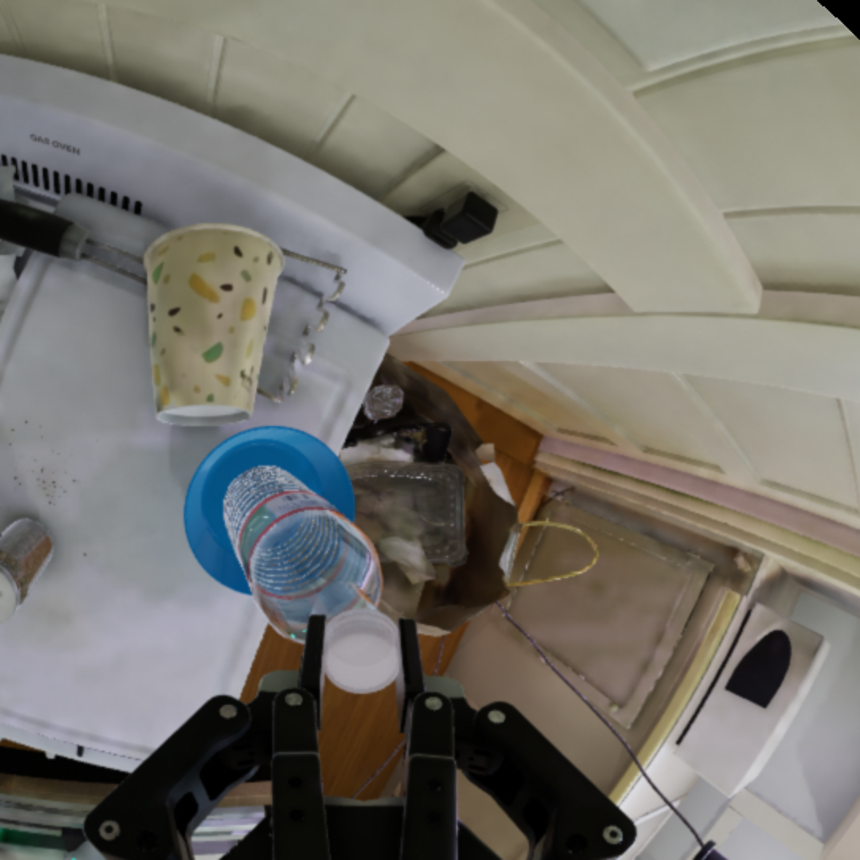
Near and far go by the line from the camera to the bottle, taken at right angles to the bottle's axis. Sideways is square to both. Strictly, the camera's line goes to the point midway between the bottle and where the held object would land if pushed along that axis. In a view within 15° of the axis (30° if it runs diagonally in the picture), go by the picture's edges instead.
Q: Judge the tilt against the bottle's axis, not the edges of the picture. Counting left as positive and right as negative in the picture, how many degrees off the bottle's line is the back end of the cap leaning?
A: 18°

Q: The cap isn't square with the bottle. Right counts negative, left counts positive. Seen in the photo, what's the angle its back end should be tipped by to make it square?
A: -18°

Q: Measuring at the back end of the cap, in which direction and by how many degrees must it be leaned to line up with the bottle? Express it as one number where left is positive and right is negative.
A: -18°
